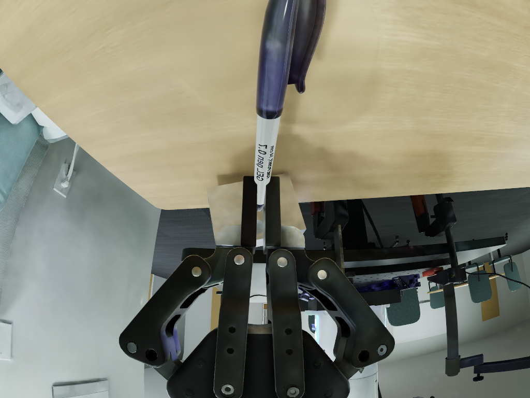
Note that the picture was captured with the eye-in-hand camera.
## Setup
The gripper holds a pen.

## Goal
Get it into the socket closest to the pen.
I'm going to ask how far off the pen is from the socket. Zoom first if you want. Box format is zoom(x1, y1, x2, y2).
zoom(210, 160, 310, 260)
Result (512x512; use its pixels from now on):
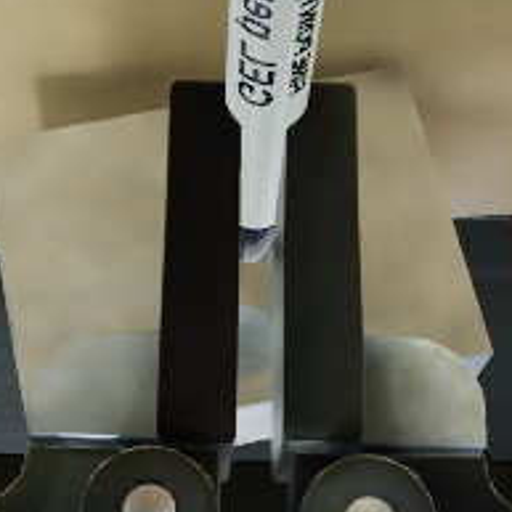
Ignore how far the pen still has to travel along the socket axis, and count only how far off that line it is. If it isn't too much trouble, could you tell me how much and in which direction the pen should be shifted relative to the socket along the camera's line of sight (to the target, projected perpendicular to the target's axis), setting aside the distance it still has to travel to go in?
4.9 mm toward the camera
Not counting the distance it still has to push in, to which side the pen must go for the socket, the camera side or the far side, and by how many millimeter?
To the camera side, 4.9 mm.
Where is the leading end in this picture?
[250, 245]
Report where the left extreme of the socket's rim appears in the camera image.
[204, 337]
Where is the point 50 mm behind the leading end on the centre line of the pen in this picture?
[275, 35]
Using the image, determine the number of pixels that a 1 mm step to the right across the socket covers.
7.0
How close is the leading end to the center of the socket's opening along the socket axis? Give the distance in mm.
23.6 mm
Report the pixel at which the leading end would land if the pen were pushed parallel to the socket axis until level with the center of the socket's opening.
[245, 308]
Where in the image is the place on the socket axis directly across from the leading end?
[246, 281]
